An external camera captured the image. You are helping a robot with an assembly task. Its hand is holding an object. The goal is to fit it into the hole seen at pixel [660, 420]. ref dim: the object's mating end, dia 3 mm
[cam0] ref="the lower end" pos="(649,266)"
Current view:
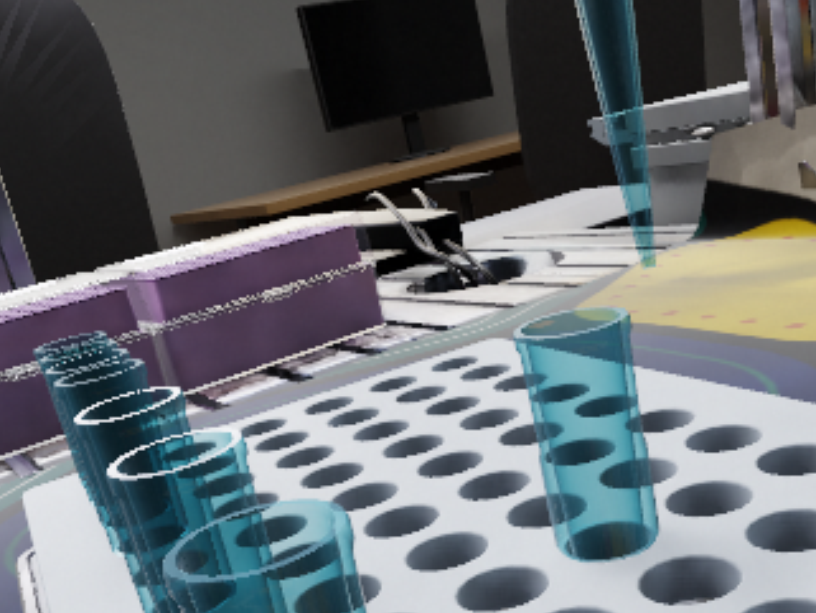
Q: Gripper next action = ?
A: Move the object 5 mm towards the camera. Then push it straight in.
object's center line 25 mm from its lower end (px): (609,30)
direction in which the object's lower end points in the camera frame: [0.22, 0.93, 0.29]
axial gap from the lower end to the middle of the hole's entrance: 16 mm
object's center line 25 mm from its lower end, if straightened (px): (610,29)
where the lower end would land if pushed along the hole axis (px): (671,403)
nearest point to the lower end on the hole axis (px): (636,278)
